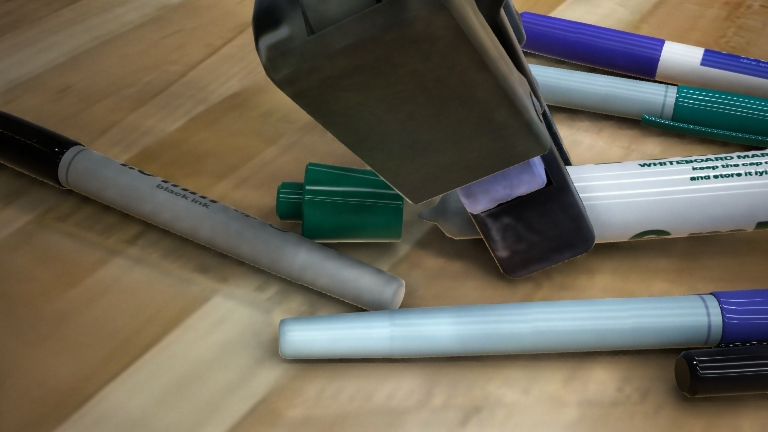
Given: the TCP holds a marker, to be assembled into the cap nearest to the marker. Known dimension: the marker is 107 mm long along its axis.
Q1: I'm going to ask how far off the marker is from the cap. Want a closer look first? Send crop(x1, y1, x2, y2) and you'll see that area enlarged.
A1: crop(360, 150, 490, 280)
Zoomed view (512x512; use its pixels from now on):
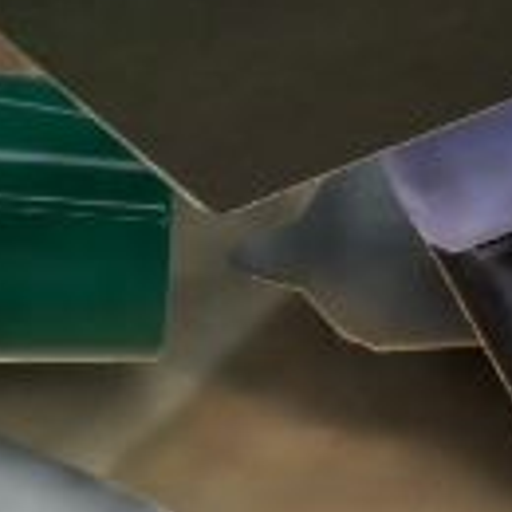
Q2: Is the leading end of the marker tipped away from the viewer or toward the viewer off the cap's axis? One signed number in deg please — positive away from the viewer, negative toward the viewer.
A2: 4
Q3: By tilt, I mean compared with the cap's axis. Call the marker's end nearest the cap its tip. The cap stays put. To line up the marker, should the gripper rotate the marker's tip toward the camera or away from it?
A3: Rotate the tip 4° toward the camera.
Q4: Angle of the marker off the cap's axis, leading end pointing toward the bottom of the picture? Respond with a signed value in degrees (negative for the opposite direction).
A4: 7
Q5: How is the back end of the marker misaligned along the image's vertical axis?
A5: Tilted up
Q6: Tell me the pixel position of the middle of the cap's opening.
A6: (167, 226)
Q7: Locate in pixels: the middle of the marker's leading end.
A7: (229, 259)
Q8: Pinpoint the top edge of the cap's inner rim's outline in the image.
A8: (173, 104)
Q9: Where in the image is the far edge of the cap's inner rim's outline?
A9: (166, 226)
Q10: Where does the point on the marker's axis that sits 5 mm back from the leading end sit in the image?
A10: (315, 253)
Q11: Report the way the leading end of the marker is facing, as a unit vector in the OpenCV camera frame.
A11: [-0.99, 0.08, 0.08]
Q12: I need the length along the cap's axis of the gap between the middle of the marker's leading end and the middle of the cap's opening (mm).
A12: 3.7 mm
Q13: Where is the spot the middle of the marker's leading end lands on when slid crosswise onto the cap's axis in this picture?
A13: (231, 229)
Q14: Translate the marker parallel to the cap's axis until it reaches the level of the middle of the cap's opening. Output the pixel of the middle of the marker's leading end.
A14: (165, 256)
